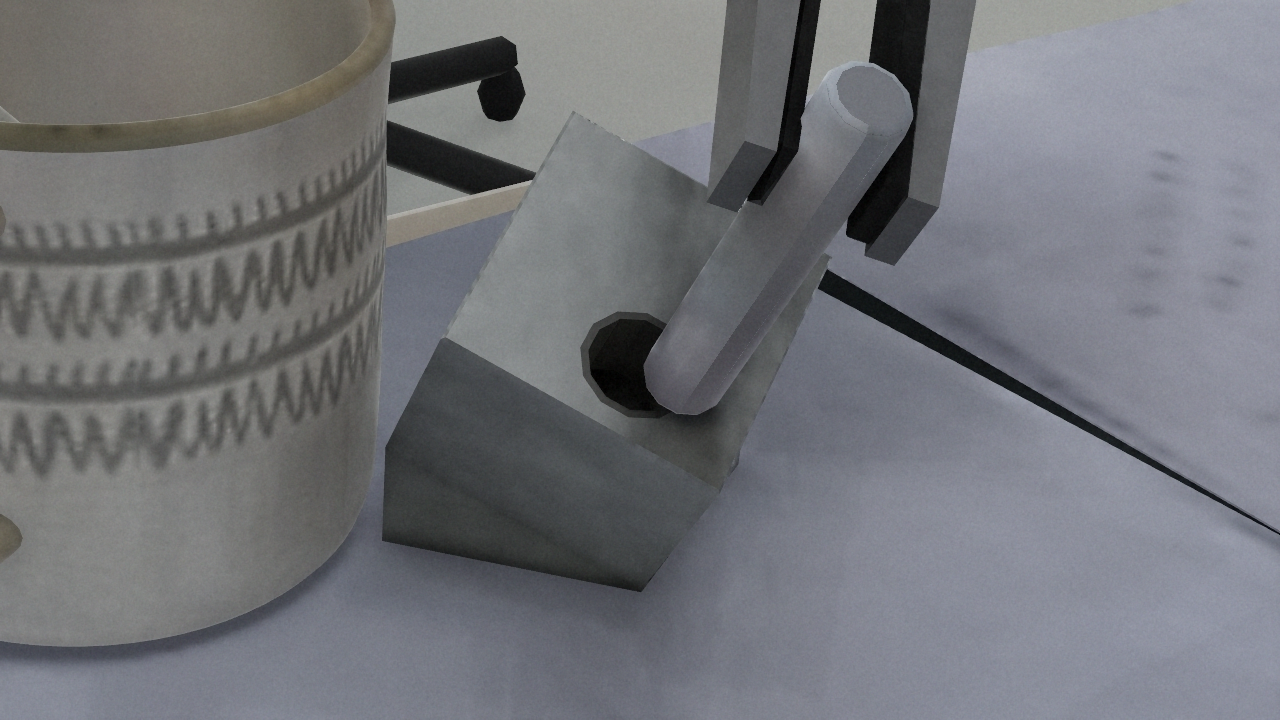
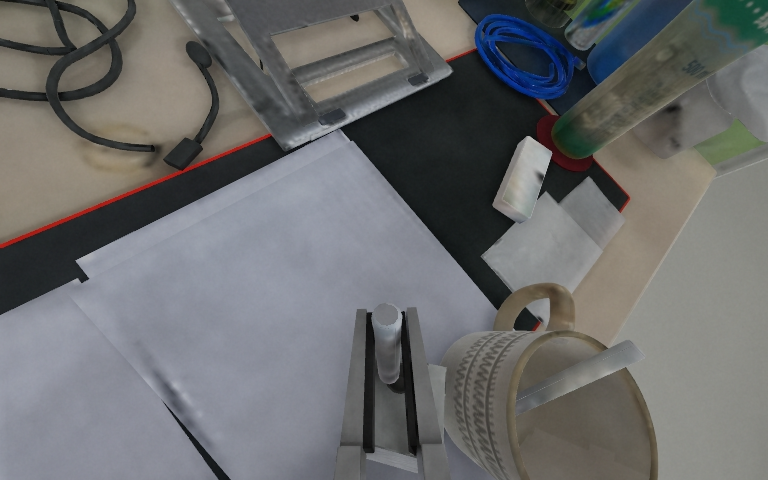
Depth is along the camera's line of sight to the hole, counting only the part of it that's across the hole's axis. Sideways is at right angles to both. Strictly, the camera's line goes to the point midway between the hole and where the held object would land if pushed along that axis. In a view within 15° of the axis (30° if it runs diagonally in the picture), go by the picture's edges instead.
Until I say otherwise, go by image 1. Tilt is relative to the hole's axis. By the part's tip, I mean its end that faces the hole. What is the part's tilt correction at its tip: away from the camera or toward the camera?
The tip needs 5° away from the camera.

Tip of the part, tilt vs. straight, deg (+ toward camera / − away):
5°

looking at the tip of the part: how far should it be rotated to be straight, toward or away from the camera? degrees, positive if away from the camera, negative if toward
+5°

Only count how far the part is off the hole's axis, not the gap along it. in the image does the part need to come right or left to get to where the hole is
left

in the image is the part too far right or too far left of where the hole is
too far right
